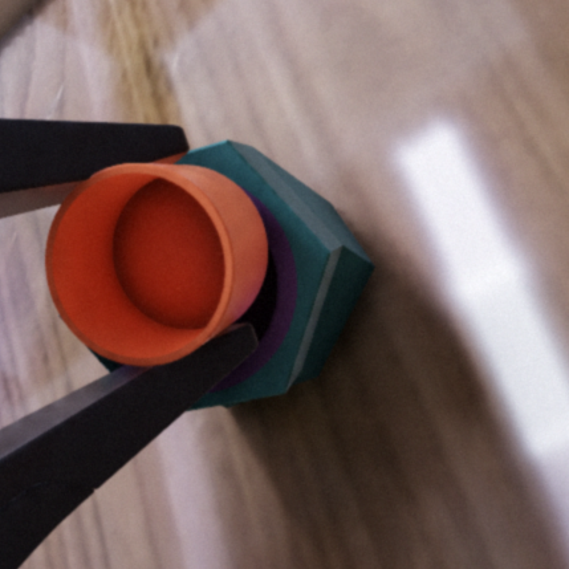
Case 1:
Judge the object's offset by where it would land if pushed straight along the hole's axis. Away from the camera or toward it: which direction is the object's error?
Toward the camera.
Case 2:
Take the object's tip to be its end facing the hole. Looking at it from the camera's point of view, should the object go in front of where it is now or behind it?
behind
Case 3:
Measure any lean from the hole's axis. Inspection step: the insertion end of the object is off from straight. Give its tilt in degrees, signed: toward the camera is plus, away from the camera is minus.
2°
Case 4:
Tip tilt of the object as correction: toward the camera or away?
As correction, the tip should be tilted 2° away from the camera.
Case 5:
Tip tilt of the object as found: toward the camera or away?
As found, the tip is tilted 2° toward the camera.
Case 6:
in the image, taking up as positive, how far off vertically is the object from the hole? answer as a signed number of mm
+5.5 mm
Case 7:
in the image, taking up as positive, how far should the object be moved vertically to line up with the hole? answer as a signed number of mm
-5.5 mm
